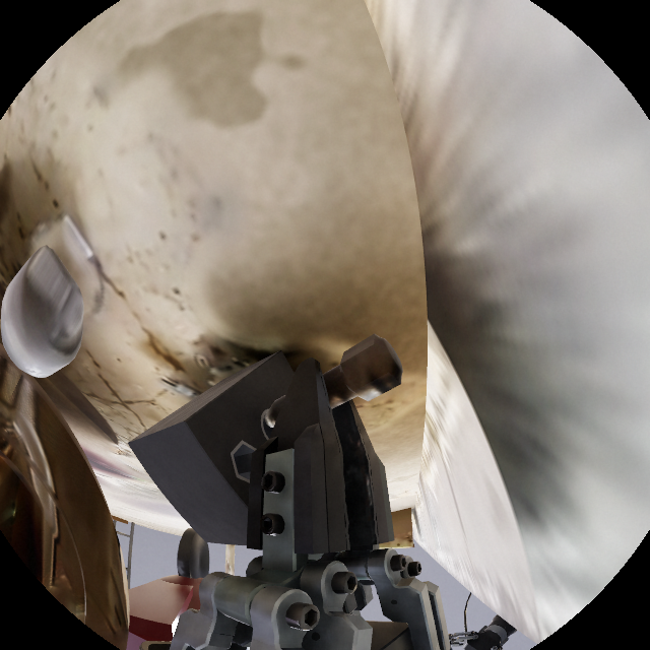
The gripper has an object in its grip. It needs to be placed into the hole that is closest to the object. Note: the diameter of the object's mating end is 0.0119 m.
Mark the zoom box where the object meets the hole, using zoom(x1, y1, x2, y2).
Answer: zoom(210, 330, 400, 520)
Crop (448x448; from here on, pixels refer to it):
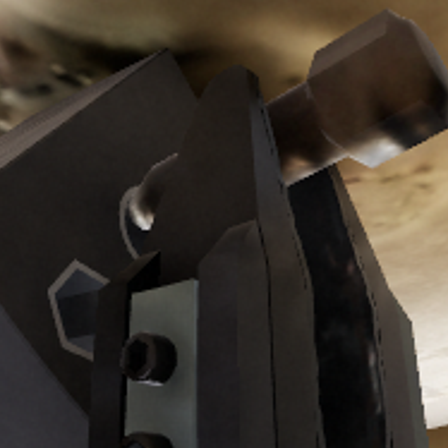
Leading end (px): [139, 214]
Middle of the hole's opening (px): [150, 230]
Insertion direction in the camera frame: [-0.86, 0.44, 0.28]
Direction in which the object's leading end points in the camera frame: [-0.79, 0.52, 0.33]
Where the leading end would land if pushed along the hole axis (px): [126, 218]
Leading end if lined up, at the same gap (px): [163, 225]
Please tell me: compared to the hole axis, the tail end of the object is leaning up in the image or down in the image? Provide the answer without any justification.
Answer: Up
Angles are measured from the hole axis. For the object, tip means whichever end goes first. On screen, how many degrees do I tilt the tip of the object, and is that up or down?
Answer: 5°, up
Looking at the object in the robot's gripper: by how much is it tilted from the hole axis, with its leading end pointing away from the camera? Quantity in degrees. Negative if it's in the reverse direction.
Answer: 5
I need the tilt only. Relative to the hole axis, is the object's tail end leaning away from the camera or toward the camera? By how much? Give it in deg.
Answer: 5° toward
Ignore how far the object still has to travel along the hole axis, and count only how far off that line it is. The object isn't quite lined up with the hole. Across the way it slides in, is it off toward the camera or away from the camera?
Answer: toward
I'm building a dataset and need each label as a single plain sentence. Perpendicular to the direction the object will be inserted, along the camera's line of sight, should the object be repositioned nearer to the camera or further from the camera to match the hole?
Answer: It should be repositioned further from the camera.
